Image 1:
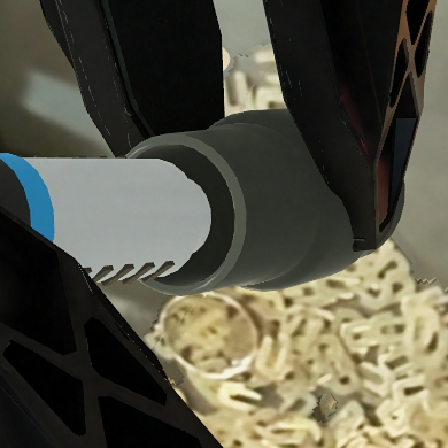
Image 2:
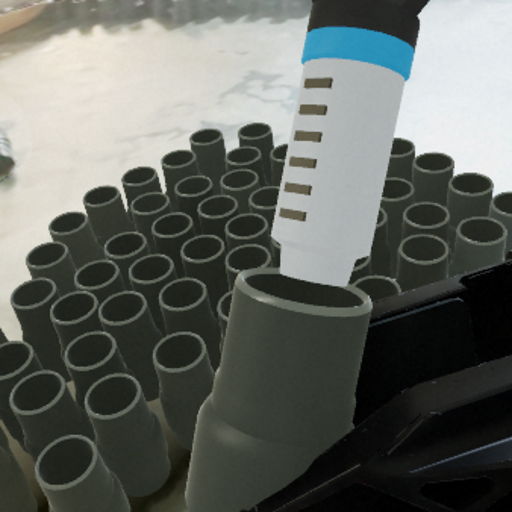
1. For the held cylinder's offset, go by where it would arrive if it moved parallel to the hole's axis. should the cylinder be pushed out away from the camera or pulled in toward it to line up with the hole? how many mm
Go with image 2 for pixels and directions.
pushed out away from the camera, 2.4 mm

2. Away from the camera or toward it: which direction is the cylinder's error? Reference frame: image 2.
Toward the camera.

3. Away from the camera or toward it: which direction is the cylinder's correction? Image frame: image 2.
Away from the camera.

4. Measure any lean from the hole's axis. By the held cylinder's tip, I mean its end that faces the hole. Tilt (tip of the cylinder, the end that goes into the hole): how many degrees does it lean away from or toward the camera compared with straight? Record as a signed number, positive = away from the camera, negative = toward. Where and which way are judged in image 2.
-8°

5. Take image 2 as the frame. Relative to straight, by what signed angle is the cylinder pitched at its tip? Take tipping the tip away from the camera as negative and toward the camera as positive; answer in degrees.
+8°

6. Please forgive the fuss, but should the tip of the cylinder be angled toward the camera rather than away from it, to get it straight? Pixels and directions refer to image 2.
No

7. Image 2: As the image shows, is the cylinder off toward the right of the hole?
Yes
